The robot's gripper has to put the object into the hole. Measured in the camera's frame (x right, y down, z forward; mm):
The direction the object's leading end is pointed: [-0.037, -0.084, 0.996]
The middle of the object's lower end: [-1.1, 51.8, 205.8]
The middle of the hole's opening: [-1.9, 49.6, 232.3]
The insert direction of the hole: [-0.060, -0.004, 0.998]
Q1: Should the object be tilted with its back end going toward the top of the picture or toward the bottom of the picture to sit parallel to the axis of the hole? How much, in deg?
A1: 5 deg up
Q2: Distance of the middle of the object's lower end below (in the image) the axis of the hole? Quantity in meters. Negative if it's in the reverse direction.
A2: 0.0020
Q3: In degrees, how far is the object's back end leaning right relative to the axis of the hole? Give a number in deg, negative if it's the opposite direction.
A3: -1
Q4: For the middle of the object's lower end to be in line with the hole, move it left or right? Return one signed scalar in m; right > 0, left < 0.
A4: 0.0008
